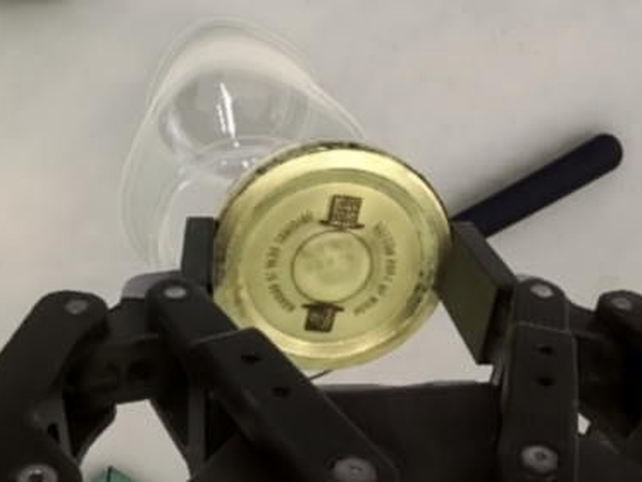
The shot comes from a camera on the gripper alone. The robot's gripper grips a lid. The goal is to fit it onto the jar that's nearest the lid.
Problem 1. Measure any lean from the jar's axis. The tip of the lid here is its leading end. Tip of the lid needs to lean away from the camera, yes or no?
No
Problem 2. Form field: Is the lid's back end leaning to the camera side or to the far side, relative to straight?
The back end leans 3° to the camera side.
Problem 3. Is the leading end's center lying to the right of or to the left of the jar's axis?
right
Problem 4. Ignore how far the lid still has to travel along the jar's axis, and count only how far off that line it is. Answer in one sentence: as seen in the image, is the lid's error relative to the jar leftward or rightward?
Its error is rightward.
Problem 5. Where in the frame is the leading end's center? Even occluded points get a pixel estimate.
(327, 251)
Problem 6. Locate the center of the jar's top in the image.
(255, 255)
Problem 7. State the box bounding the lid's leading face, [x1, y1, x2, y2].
[207, 135, 442, 350]
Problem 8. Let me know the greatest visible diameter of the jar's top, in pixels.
209 px
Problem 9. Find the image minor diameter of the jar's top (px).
181 px
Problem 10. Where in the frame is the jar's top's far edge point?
(278, 336)
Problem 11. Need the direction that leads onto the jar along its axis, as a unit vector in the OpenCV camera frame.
[0.00, -0.40, 0.91]
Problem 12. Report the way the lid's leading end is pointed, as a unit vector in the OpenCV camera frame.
[0.03, -0.36, 0.93]
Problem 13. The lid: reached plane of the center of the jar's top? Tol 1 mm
no
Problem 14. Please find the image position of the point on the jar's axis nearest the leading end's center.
(256, 266)
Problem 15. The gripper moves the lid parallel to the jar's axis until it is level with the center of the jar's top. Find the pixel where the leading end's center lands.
(323, 239)
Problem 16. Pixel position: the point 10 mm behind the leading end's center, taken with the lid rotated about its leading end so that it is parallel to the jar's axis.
(334, 270)
